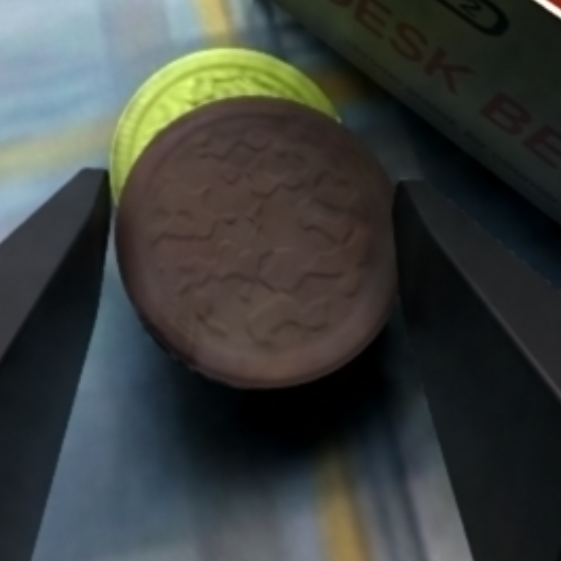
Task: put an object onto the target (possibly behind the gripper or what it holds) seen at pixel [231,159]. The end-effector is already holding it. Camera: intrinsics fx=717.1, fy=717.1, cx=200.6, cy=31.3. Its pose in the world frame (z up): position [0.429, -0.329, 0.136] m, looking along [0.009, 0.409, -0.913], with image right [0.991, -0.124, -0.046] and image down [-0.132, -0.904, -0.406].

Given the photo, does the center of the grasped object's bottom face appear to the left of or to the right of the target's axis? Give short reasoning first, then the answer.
Lower end at (257, 236), target at (231, 159)
Gap along the axis ≈ 10.5 mm
Pushed straight on, it lands at (255, 245)
Its miss has a component of 22.4 px to the right
Scale that way ≈ 5.59 px/mm
Offset = 22.4 / 5.59 = 4.0 mm
=> right
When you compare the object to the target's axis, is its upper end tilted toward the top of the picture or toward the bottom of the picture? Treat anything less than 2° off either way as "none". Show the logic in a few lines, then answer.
Lower end at (257, 236)
10 mm back along its center line: (261, 218)
If it were straight, that would be at (259, 226)
The difference has a component of 7.9 px toward the top of the picture
At about 6.87 px/mm, that's 7.9 / 6.87 = 1.1 mm
Its upper end leans asin(1.1 / 10) = 6° that way, so its lower end points toward the bottom of the picture
=> up
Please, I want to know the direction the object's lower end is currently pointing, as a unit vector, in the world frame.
[-0.05, -0.11, -0.99]
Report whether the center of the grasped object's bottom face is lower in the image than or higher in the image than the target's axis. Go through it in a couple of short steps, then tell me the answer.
Lower end at (257, 236), target at (231, 159)
Gap along the axis ≈ 10.5 mm
Pushed straight on, it lands at (255, 245)
Its miss has a component of 85.7 px toward the bottom of the picture
Scale that way ≈ 5.64 px/mm
Offset = 85.7 / 5.64 = 15.2 mm
=> lower
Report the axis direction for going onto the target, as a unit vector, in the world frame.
[0.00, 0.00, -1.00]
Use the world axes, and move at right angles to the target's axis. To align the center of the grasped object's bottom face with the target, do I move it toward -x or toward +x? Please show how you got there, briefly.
Move to the right ≈ -4.0 mm, along [0.99, -0.12, 0.00]
Move toward the bottom of the picture ≈ -15.2 mm, along [-0.12, -0.99, 0.00]
x: -4.0 × 0.99 + -15.2 × -0.12 = -2.1 mm
=> -x
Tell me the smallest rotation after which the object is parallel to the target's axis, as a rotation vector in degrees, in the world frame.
[6, -3, 0]
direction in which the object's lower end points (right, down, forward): [0.01, 0.51, 0.86]
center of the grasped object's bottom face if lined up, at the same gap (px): (230, 144)
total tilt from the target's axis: 7°
